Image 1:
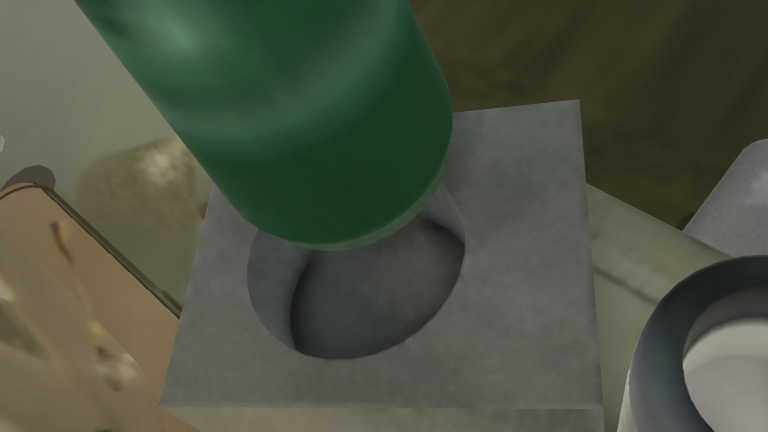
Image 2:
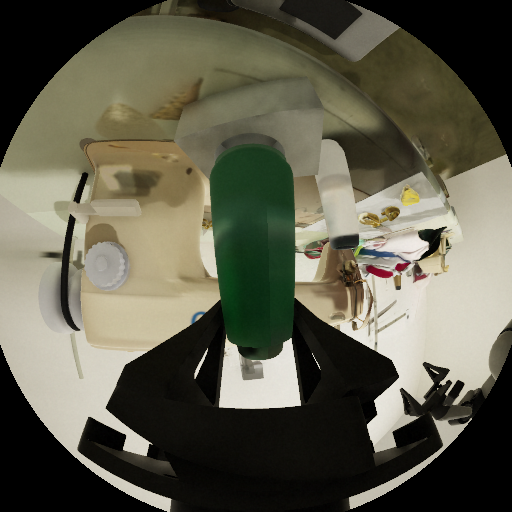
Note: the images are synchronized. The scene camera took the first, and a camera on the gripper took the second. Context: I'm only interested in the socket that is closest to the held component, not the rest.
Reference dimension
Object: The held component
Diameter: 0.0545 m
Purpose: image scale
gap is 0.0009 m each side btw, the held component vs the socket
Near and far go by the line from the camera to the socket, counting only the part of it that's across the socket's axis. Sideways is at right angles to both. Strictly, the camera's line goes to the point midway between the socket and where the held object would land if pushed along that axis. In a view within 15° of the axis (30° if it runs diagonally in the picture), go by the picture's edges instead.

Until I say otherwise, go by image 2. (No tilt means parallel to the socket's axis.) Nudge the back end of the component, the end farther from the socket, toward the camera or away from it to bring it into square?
Toward the camera

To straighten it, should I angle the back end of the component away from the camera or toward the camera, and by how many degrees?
Toward the camera, 3.6 degrees

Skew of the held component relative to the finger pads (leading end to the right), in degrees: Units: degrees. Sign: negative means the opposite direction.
-1.4

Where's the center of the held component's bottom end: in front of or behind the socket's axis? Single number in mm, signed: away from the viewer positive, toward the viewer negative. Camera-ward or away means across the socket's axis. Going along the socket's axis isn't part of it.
-14.7

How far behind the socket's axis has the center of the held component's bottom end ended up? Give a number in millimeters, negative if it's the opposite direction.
-14.7

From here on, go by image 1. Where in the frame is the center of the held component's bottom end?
(347, 156)

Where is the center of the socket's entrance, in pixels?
(352, 250)

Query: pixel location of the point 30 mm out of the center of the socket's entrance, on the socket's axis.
(310, 184)

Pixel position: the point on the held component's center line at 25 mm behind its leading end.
(308, 92)

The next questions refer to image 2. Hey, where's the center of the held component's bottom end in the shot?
(250, 166)

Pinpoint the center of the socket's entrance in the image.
(249, 158)

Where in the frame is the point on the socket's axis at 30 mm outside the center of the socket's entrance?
(251, 189)

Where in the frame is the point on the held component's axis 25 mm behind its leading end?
(252, 198)

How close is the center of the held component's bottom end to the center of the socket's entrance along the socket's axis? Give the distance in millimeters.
19.6 mm

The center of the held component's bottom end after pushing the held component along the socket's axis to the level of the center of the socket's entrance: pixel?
(249, 145)

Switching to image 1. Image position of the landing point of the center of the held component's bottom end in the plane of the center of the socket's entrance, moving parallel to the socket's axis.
(371, 201)

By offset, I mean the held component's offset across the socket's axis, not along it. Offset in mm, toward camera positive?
-10.5 mm

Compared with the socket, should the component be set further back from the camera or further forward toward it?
Further forward
